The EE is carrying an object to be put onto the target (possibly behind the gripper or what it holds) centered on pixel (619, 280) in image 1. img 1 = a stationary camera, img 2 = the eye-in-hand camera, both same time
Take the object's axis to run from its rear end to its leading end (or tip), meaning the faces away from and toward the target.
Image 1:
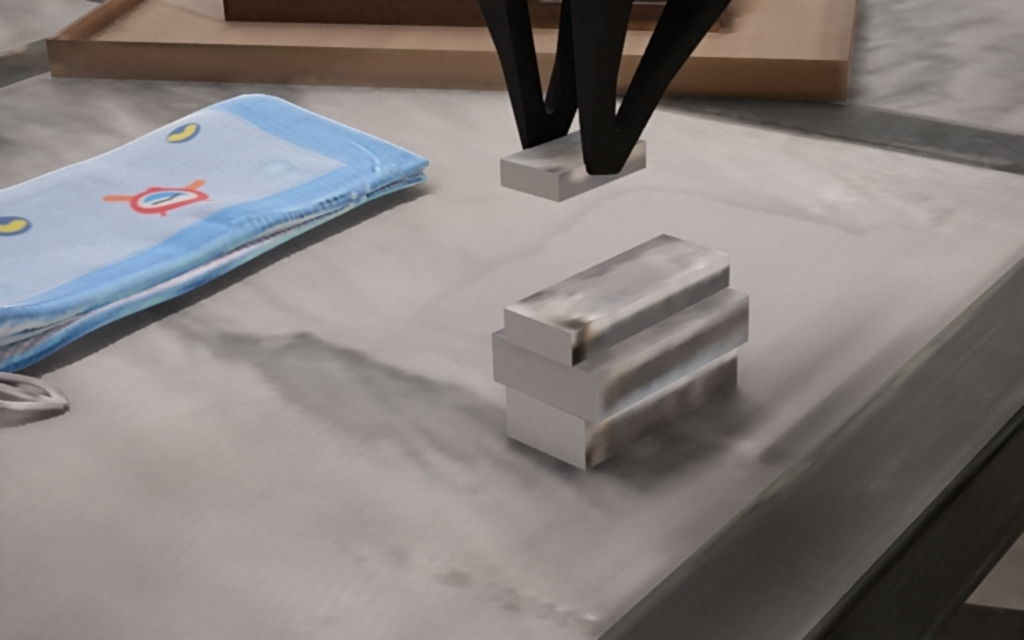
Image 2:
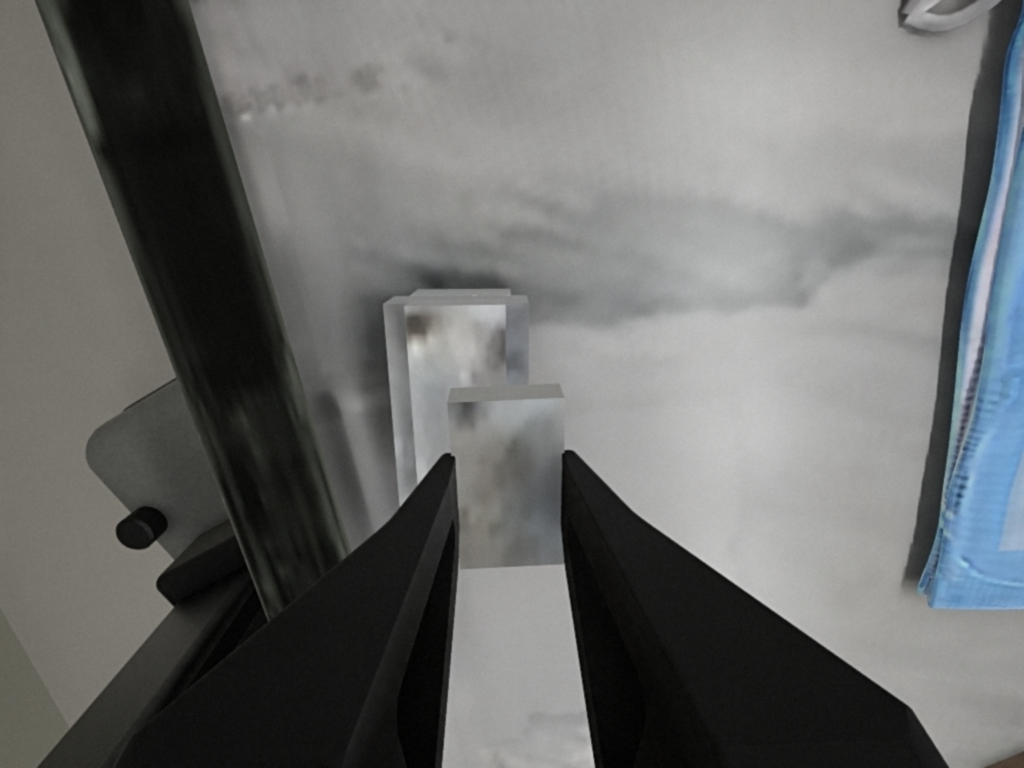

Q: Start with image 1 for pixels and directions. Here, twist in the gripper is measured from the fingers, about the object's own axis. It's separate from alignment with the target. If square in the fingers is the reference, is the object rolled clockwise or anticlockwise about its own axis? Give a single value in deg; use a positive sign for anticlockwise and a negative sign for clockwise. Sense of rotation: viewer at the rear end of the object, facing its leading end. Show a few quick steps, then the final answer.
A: Across its leading end, its midline runs from (545, 169) to (603, 184)
Square in the fingers, that would run from (546, 168) to (603, 184)
So it's rolled about 1° anticlockwise
=> +1
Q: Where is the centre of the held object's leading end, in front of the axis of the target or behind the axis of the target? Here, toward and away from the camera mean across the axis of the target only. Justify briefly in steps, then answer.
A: Image 1: leading end at (574, 176), target at (619, 280)
Image 2: leading end at (508, 468), target at (460, 432)
Let g be the gap along the axis, d the offset away from image 1's camera, and s the offset to the right in image 1
s ≈ -14.2 mm
In image 1 it looks 33.5 mm out along the axis: 0.91 g + 0.41 d + 0.01 s = 33.5
In image 2 it looks 13.0 mm across the axis (right is positive): 0.82 d - 0.58 s = 13.0
Solving: g = 34.4 mm, d = 5.8 mm
=> Behind
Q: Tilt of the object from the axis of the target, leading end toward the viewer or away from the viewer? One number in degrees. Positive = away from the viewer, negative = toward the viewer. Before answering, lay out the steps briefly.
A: If it were straight, the object would be seen about 69° from end-on
It's seen about 71° from end-on
Its rear end leans 71 - 69 = 2° away from the viewer, so its leading end points toward the viewer
=> -2
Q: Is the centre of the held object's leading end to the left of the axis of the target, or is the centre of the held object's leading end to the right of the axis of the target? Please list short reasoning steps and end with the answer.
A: Leading end at (574, 176), target at (619, 280)
Gap along the axis ≈ 34.2 mm
Pushed straight on, it lands at (576, 274)
Its miss has a component of 43.4 px to the left
Scale that way ≈ 3.05 px/mm
Offset = 43.4 / 3.05 = 14.2 mm
=> Left
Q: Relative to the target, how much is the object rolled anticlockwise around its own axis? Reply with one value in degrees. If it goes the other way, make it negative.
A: +1
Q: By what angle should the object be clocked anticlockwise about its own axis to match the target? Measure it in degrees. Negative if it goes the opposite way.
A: -1
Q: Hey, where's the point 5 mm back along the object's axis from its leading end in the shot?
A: (574, 161)
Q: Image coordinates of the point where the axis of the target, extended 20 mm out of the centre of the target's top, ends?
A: (619, 223)
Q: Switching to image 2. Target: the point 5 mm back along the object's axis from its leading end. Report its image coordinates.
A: (508, 479)
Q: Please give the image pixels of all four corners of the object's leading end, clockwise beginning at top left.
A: (450, 387), (559, 383), (559, 540), (462, 545)
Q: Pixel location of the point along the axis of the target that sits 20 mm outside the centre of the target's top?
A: (454, 462)
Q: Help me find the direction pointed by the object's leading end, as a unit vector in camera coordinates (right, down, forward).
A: [-0.03, -0.33, 0.94]
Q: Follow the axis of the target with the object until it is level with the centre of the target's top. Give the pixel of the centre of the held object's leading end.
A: (507, 416)
